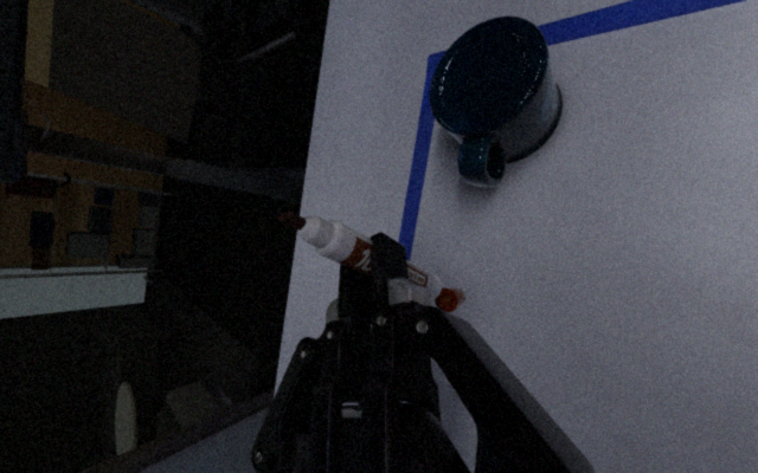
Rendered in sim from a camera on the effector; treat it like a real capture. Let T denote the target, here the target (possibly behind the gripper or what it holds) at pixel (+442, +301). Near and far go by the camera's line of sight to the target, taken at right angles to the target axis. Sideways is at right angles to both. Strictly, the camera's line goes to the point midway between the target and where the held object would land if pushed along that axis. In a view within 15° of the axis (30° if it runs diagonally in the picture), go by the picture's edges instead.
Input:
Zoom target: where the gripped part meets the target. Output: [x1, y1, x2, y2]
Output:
[360, 230, 480, 350]
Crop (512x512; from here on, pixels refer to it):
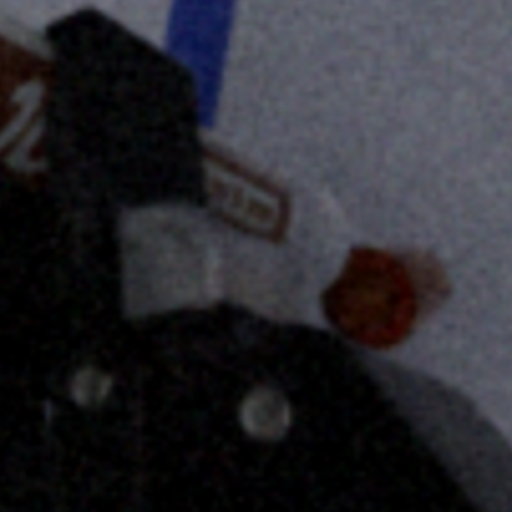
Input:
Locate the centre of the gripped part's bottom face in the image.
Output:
(299, 243)
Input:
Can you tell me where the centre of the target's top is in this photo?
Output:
(353, 303)
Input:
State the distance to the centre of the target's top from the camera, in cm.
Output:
21.7 cm
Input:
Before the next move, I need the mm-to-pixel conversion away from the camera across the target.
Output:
5.1
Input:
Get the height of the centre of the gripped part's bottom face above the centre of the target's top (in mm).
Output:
28 mm
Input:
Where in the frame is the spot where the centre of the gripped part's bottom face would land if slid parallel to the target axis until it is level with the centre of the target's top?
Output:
(373, 228)
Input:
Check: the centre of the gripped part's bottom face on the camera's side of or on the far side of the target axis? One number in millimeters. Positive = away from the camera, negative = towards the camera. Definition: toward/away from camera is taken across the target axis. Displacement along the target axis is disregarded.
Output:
-8
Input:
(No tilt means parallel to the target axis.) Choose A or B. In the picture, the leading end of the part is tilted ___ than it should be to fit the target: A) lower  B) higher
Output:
A
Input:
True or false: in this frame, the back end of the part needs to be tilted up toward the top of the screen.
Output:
False
